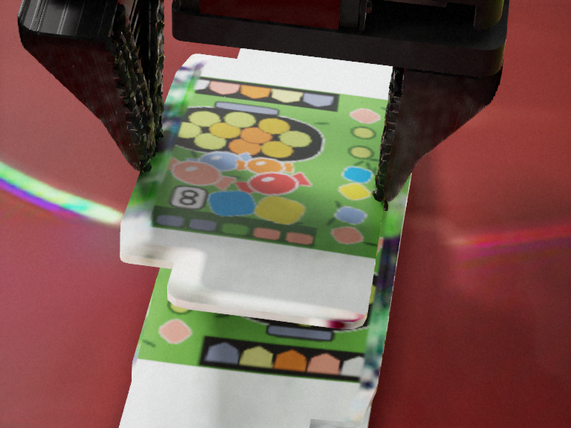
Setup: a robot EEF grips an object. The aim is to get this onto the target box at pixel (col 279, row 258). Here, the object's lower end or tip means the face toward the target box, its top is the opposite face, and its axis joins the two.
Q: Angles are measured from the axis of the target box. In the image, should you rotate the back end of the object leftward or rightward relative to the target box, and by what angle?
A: Leftward, 6°

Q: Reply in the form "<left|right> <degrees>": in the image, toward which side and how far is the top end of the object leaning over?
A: right 6

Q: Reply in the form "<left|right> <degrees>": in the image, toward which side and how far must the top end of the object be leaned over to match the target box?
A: left 6

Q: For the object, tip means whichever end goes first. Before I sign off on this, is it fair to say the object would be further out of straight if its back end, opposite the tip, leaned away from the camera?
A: Yes

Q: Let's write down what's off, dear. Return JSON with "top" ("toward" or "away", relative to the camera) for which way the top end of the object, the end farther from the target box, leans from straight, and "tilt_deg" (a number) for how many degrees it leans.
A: {"top": "away", "tilt_deg": 12}

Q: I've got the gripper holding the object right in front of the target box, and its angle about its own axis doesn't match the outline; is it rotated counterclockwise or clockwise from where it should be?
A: It's rotated 2° counterclockwise from where it should be.

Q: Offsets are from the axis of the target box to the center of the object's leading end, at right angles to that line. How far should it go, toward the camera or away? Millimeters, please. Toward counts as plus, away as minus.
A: +6.3 mm

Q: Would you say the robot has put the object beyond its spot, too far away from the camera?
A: Yes

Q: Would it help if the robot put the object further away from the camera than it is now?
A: No

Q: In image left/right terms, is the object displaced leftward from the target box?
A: Yes
